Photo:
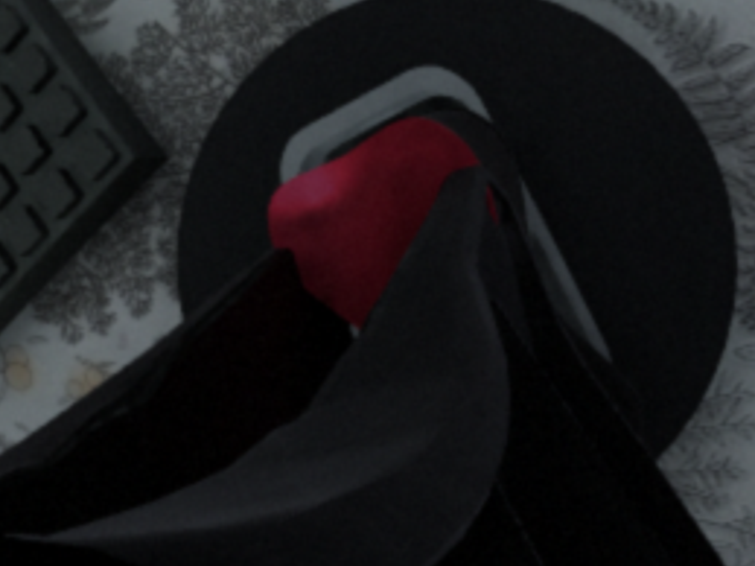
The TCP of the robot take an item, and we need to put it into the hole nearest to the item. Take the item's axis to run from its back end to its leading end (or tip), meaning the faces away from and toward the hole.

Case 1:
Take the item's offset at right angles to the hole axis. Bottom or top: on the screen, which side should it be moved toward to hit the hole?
top
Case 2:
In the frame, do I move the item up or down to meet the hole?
up
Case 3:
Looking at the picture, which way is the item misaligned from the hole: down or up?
Down
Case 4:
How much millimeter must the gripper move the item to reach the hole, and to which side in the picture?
9.3 mm to the left
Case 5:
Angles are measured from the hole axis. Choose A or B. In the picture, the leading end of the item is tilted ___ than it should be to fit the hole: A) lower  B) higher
B
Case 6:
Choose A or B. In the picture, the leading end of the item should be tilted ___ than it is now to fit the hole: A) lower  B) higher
A
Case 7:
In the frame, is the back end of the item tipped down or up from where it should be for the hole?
down
